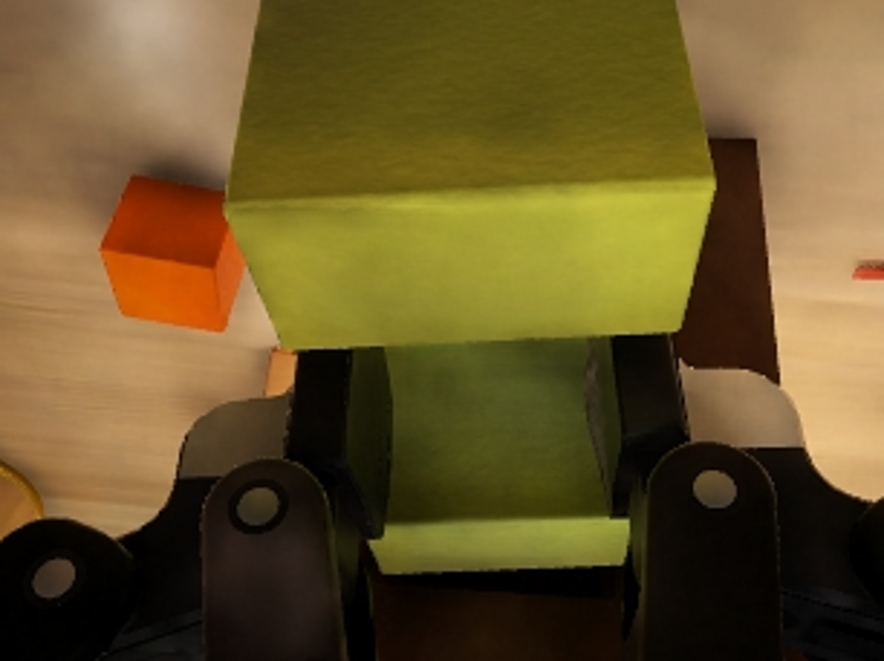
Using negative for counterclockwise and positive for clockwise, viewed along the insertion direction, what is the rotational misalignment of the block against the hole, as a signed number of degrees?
-6°
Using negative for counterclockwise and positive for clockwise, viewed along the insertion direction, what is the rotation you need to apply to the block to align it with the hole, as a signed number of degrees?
+6°
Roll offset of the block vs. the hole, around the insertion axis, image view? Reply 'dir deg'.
ccw 6
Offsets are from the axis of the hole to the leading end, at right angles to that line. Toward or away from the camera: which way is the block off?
Away from the camera
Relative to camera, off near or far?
Far
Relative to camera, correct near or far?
Near
